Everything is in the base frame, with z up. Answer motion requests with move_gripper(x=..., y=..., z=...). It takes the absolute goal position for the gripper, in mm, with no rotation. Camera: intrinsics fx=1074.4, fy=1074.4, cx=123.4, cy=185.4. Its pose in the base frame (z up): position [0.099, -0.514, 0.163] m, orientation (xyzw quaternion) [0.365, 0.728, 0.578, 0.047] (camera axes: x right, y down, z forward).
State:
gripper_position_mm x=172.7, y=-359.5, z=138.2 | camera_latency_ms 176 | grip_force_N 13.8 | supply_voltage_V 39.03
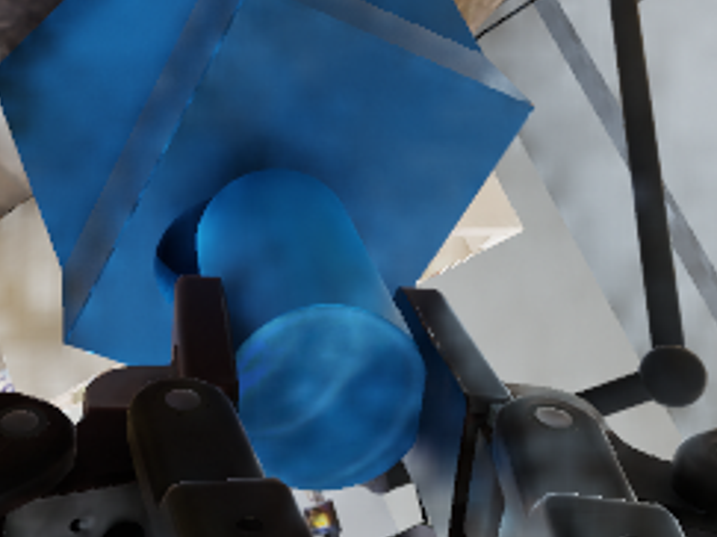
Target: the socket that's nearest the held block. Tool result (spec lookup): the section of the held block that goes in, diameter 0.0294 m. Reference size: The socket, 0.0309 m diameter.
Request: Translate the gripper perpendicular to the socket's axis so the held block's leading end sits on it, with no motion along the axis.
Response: move_gripper(x=182.9, y=-360.3, z=141.1)

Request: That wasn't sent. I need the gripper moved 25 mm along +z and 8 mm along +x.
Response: move_gripper(x=180.7, y=-359.5, z=163.2)
